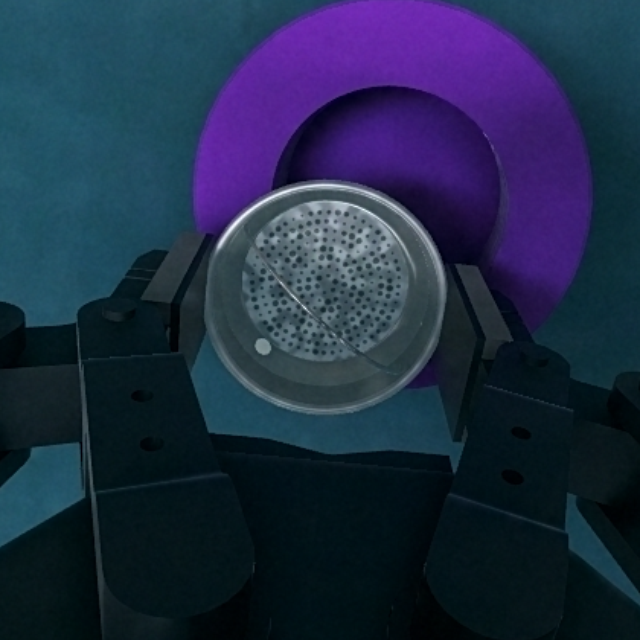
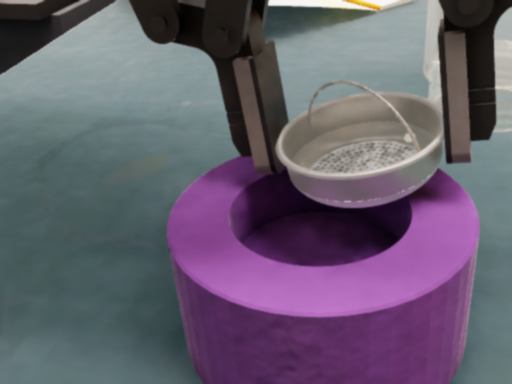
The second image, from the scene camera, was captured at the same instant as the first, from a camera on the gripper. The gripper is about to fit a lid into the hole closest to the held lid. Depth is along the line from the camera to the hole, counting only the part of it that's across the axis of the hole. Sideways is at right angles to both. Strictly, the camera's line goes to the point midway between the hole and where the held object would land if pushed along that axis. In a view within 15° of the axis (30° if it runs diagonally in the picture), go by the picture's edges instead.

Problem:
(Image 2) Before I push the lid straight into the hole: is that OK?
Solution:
No. Tilt the lid's rear end 8.5 degrees right, pivoting on its leading end. Move the lid 14.3 mm left and 16.9 mm to the near side. Then guide it straight in.
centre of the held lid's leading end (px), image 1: (325, 283)
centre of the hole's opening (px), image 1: (388, 208)
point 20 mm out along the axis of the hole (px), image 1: (382, 228)
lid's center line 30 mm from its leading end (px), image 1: (327, 326)
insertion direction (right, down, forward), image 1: [0.08, -0.28, 0.96]
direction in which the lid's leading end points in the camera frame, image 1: [-0.07, -0.26, 0.96]
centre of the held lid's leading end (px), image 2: (365, 172)
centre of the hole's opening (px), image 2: (318, 209)
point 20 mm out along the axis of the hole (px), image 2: (316, 149)
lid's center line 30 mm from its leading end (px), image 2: (351, 84)
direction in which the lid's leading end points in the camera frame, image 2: [0.23, 0.83, 0.52]
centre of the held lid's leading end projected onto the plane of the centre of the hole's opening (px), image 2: (365, 180)
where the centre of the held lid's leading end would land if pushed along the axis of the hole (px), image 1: (327, 279)

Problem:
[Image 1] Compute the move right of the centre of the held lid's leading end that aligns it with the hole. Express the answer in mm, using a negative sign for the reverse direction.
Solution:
7.0

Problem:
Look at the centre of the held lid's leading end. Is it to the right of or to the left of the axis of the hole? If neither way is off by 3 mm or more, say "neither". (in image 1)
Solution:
left
